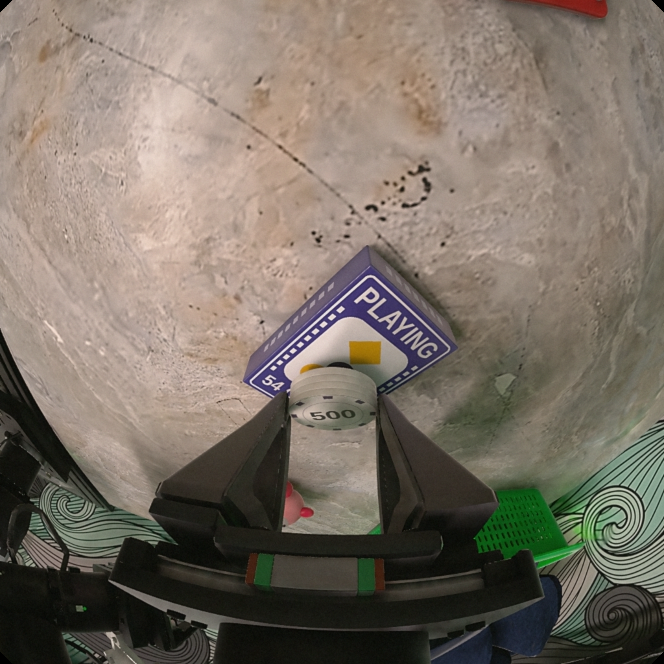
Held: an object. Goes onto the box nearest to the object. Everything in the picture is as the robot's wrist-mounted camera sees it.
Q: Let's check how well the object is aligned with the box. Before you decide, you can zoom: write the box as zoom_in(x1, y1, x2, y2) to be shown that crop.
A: zoom_in(120, 120, 480, 480)
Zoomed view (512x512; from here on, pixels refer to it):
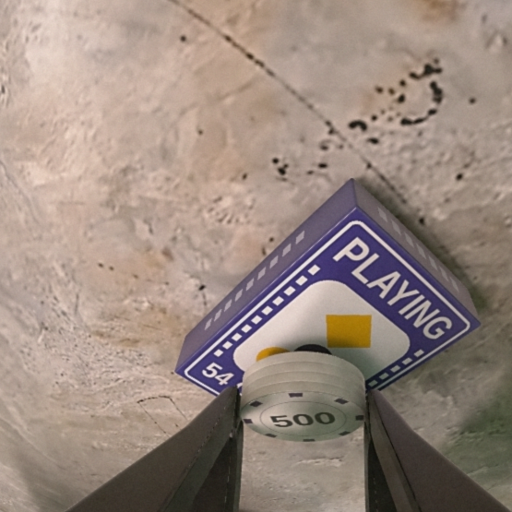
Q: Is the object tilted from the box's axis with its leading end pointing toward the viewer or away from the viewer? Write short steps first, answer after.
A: Leading end at (303, 383)
10 mm back along its center line: (303, 410)
If it were straight, that would be at (302, 407)
The difference has a component of 4.2 px away from the viewer
At about 1.92 px/mm, that's 4.2 / 1.92 = 2.2 mm
Its rear end leans asin(2.2 / 10) = 13° that way, so its leading end points toward the viewer
So: Toward
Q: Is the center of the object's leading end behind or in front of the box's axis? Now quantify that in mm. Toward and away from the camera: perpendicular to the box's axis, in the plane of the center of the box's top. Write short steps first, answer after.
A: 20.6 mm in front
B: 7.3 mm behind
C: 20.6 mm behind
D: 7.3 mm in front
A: Leading end at (303, 383), box at (320, 352)
Gap along the axis ≈ 7.3 mm
Pushed straight on, it lands at (304, 367)
Its miss has a component of 15.1 px away from the viewer
Scale that way ≈ 2.06 px/mm
Offset = 15.1 / 2.06 = 7.3 mm
So: B
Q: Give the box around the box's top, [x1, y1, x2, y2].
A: [172, 204, 483, 442]
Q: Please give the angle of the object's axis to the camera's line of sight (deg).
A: 62
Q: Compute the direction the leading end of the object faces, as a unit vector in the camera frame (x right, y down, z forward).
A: [0.02, -0.78, 0.62]
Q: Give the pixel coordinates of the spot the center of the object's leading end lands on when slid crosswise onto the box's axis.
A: (320, 368)
